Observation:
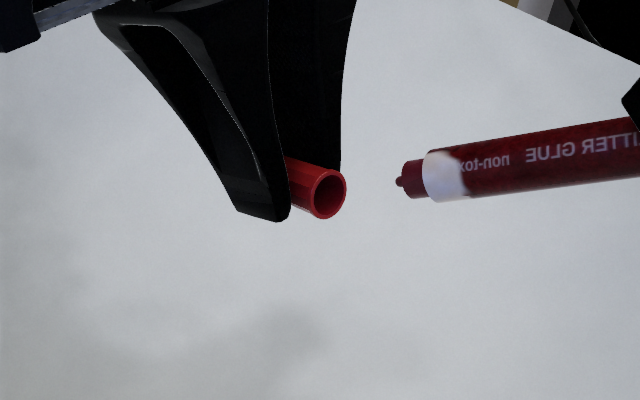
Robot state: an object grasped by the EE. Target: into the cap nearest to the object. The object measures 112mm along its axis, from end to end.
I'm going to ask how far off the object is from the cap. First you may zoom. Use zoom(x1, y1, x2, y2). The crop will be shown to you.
zoom(310, 60, 570, 320)
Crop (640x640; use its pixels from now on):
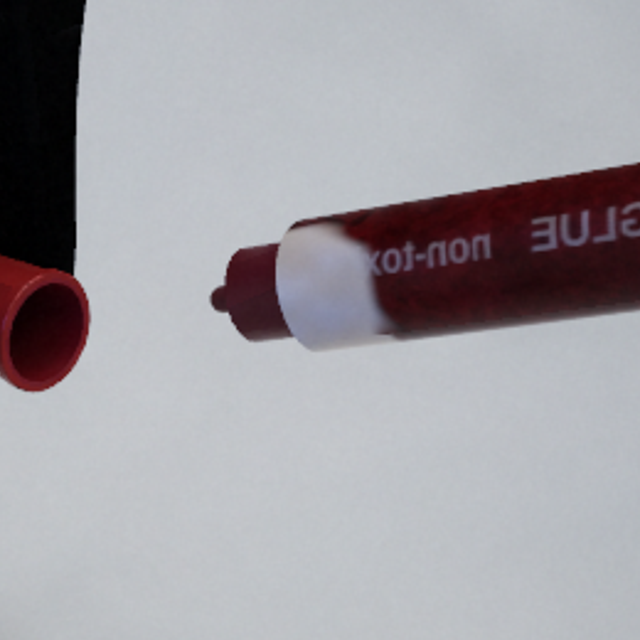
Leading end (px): [212, 300]
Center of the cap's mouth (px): [46, 332]
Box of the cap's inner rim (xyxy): [9, 283, 83, 381]
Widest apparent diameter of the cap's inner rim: 103 px
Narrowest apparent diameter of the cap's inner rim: 69 px
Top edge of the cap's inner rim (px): [63, 284]
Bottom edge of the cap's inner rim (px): [29, 381]
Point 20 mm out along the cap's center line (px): [171, 379]
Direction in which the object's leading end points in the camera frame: [-0.77, 0.11, 0.62]
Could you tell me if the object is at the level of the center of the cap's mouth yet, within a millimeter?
No
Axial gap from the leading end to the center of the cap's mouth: 20 mm
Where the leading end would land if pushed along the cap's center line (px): [82, 256]
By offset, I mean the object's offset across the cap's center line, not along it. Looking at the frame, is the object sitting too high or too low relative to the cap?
Too high
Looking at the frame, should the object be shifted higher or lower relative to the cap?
Lower
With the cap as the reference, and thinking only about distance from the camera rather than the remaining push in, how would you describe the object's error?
Further from the camera than the target
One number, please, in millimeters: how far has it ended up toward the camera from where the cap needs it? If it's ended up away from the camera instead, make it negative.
-1 mm
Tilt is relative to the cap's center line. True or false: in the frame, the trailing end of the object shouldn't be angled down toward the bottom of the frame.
False
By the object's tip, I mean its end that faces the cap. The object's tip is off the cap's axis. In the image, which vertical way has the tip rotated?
Down
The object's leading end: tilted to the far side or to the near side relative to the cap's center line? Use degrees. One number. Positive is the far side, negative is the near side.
-1
